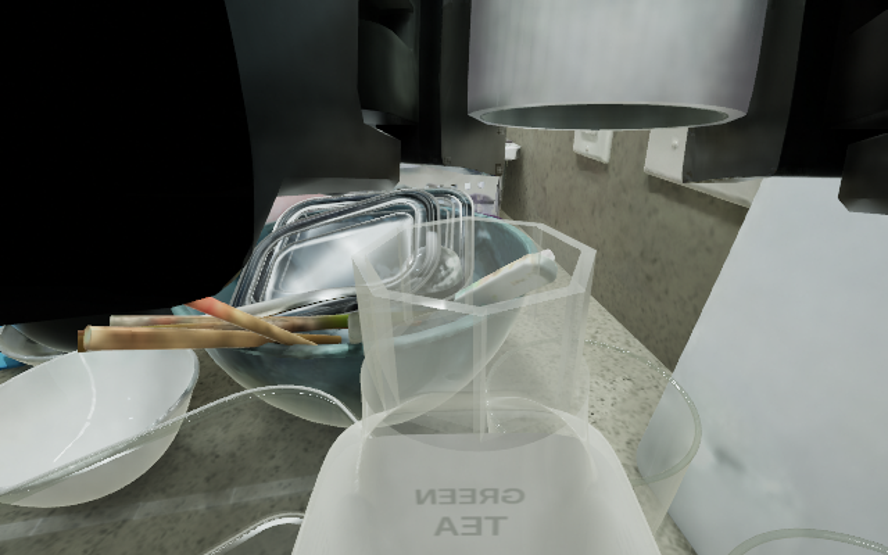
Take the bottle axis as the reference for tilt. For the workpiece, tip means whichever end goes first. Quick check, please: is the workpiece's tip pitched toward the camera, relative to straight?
Yes
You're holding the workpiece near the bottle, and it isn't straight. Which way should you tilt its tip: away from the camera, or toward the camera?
away
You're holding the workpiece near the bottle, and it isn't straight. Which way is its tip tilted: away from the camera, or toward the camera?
toward
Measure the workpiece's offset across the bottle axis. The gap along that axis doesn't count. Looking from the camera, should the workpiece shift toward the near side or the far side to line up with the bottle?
Near side
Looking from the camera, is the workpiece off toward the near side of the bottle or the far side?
Far side
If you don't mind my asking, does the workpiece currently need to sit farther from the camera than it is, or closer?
closer
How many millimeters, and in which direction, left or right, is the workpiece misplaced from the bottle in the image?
12 mm, right
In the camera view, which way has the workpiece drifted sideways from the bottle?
To the right
